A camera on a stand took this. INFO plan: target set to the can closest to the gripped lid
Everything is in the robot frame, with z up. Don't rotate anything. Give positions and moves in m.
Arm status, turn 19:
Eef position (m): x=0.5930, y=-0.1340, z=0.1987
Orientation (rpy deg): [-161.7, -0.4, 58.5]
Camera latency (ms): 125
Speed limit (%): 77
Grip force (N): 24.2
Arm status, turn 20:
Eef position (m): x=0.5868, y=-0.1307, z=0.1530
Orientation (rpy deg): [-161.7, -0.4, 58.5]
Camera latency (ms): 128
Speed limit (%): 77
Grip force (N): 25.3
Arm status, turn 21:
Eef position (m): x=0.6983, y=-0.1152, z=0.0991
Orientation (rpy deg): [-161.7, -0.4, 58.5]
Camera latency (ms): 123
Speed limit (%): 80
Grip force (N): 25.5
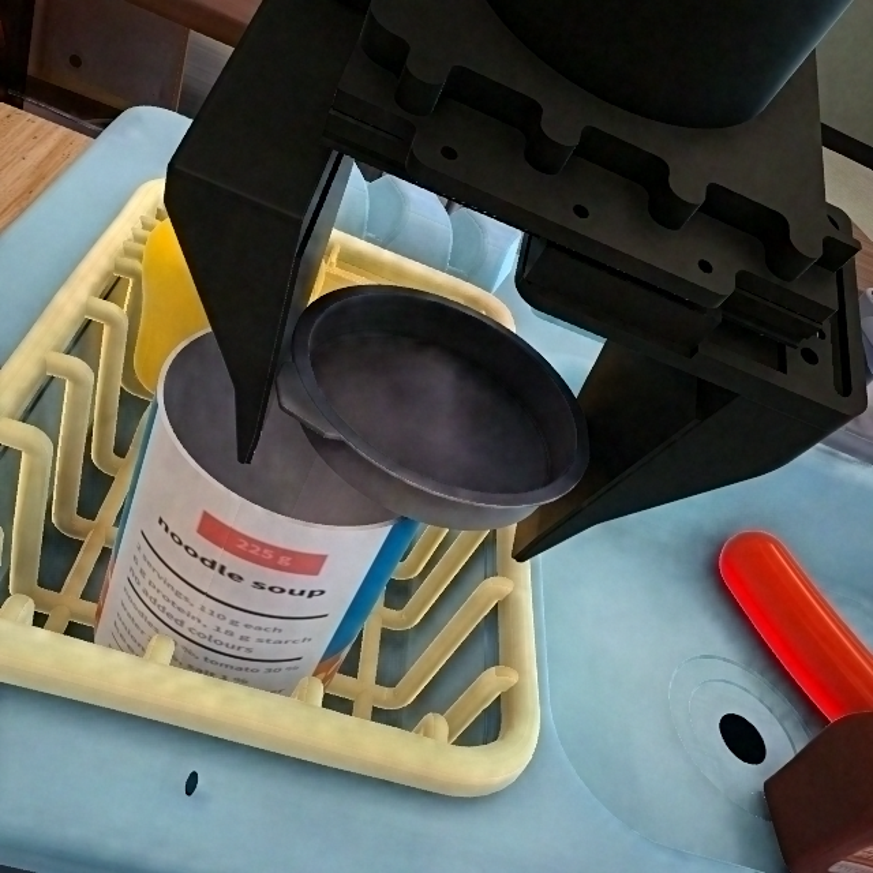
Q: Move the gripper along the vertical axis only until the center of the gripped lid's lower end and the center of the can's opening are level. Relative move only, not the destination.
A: x=0.0000, y=0.0000, z=-0.0047
